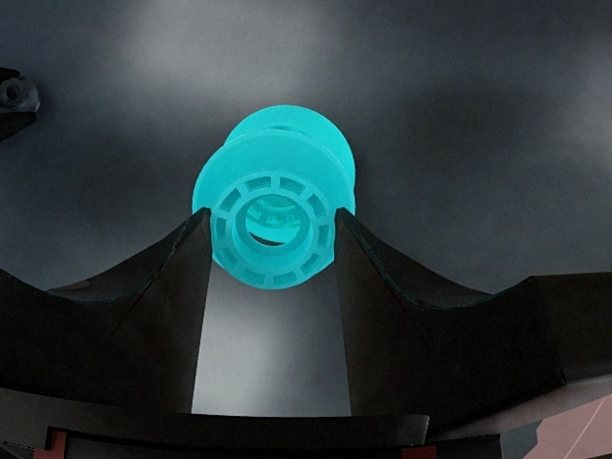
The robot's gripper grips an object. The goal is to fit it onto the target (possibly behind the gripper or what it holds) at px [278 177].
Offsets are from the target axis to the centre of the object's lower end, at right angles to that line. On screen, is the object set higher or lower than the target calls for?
lower
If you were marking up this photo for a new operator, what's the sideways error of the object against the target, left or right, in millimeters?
Left, 1.2 mm
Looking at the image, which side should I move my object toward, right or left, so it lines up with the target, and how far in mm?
Right, 1.2 mm
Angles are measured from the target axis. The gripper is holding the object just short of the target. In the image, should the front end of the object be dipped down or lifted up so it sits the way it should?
down
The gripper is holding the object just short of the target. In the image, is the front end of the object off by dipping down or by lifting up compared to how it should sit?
up
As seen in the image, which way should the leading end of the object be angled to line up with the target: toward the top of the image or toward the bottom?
bottom
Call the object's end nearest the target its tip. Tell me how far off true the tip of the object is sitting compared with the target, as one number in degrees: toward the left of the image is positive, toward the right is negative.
6°
